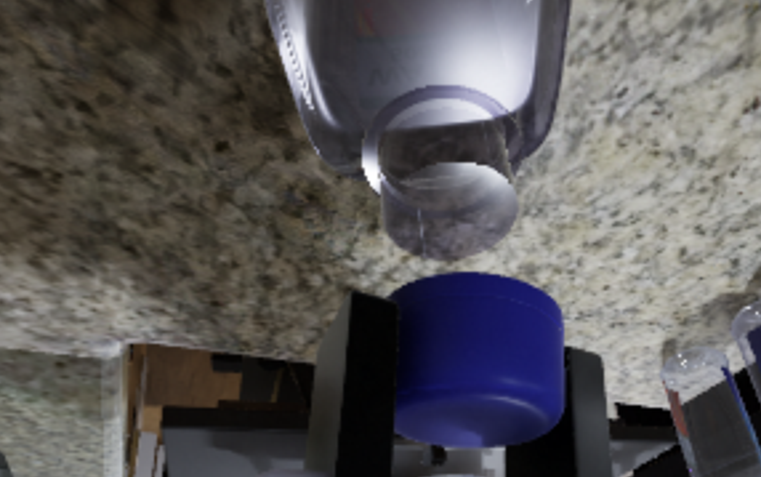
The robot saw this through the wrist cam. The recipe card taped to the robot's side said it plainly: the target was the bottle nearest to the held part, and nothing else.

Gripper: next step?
Tilt the held part's tail end 8.8° right and 3.6° toward the camera, pivoting on its leading end. Shift the held part 0.7 mm left. Then guide it straight on.
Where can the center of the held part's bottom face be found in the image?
(470, 322)
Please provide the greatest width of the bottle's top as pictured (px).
137 px
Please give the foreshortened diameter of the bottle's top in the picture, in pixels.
97 px
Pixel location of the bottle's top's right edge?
(519, 205)
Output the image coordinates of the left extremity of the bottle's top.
(383, 226)
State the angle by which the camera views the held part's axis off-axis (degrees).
61.1°
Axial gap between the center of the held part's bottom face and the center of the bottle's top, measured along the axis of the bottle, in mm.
23.8 mm
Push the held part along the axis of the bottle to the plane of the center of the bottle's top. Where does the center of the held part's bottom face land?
(454, 215)
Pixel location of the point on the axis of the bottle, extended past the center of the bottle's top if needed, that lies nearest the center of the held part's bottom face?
(466, 322)
